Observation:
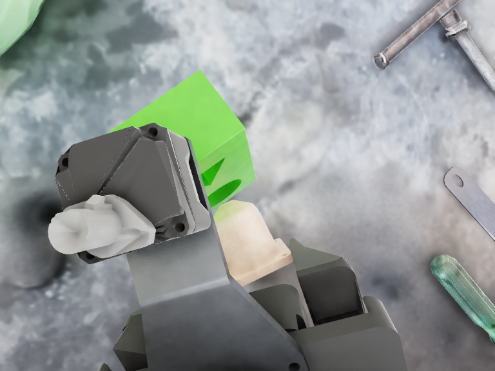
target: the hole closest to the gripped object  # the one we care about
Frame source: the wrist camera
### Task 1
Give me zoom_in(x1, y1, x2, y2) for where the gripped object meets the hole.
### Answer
zoom_in(170, 150, 320, 300)
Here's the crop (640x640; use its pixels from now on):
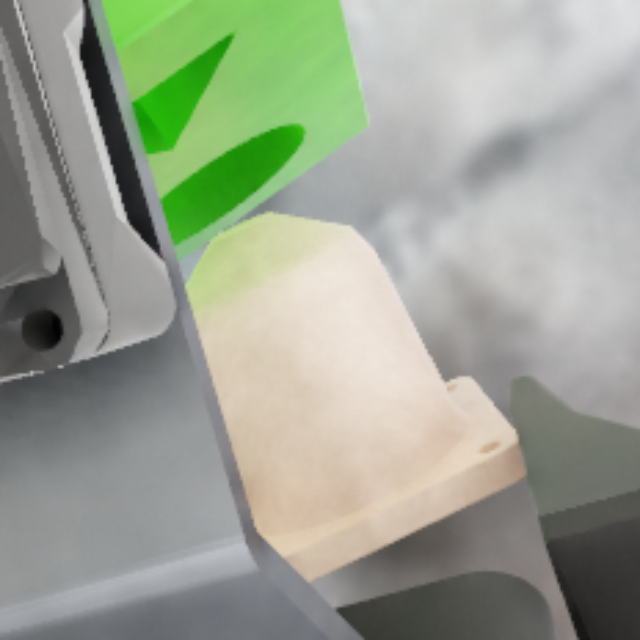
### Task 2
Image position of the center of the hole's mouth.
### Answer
[213, 194]
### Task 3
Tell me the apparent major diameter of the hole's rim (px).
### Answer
227
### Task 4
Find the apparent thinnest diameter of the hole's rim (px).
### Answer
52
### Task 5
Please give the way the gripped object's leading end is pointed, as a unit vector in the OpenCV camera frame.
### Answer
[-0.42, -0.90, -0.08]
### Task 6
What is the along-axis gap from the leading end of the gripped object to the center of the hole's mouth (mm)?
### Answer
8.2
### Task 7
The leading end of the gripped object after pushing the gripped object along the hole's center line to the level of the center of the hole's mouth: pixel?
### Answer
[207, 179]
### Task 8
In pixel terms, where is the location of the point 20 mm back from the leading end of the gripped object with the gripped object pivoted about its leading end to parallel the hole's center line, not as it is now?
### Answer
[325, 345]
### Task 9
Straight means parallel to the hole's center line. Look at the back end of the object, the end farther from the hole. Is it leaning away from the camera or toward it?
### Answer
Away
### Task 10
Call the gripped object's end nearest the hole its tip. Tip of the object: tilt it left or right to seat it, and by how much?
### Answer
Left by 10°
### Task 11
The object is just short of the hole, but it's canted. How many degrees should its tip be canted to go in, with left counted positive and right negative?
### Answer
+10°
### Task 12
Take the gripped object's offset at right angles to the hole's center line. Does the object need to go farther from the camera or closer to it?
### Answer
Farther from the camera, by 8.9 mm.
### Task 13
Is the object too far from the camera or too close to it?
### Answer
Too close to the camera, by 8.9 mm.
